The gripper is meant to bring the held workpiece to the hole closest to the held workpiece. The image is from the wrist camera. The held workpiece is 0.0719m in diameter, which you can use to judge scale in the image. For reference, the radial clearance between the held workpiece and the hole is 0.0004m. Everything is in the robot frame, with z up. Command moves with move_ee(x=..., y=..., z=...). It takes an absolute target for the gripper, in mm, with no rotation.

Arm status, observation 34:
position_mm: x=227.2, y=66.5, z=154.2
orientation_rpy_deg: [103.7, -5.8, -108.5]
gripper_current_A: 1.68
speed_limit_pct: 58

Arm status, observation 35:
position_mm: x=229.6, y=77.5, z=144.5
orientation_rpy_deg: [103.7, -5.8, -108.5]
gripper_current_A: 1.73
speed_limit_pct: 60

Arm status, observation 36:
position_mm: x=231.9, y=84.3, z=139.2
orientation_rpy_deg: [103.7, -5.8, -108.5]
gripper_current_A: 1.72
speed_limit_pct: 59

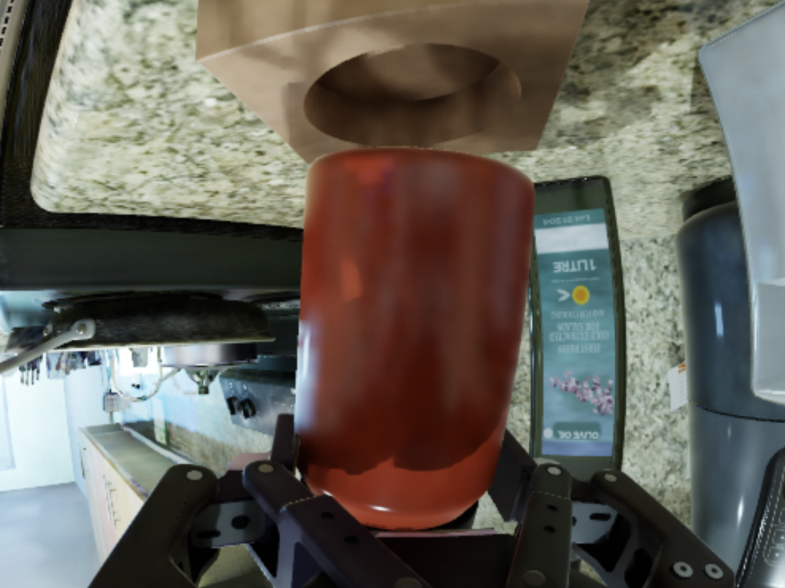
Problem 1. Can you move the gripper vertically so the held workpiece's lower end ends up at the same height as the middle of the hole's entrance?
move_ee(x=231.9, y=84.3, z=115.8)

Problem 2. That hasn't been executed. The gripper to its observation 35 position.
move_ee(x=229.6, y=77.5, z=144.5)

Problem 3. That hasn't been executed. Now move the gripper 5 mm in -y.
move_ee(x=231.9, y=79.3, z=139.2)
